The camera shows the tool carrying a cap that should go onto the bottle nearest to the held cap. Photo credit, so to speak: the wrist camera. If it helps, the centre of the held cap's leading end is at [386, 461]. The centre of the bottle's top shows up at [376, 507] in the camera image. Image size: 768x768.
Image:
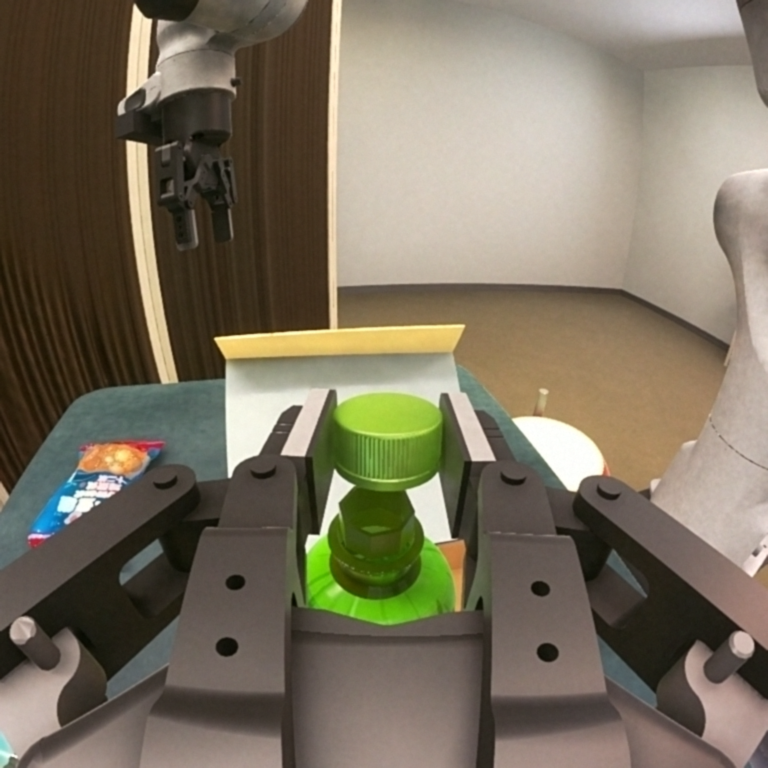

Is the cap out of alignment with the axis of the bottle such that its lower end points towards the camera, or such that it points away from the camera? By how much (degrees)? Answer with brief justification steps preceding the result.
Lower end at [386, 461]
10 mm back along its center line: [387, 429]
If it were straight, that would be at [387, 433]
The difference has a component of 3.7 px away from the camera
At about 2.17 px/mm, that's 3.7 / 2.17 = 1.7 mm
Its upper end leans asin(1.7 / 10) = 10° that way, so its lower end points towards the camera
So: Towards, 10 degrees
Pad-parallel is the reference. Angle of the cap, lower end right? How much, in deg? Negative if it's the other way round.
0
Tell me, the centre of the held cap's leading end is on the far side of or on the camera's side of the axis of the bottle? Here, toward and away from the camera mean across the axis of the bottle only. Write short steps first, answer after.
Lower end at [386, 461], bottle at [376, 507]
Gap along the axis ≈ 21.2 mm
Pushed straight on, it lands at [384, 511]
Its miss has a component of 3.6 px towards the camera
Scale that way ≈ 2.27 px/mm
Offset = 3.6 / 2.27 = 1.6 mm
So: Camera's side
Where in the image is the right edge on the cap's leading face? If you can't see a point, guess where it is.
[439, 461]
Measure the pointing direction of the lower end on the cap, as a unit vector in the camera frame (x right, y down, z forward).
[-0.02, 0.94, 0.33]
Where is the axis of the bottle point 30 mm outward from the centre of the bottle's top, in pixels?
[378, 433]
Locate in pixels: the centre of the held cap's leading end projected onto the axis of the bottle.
[377, 457]
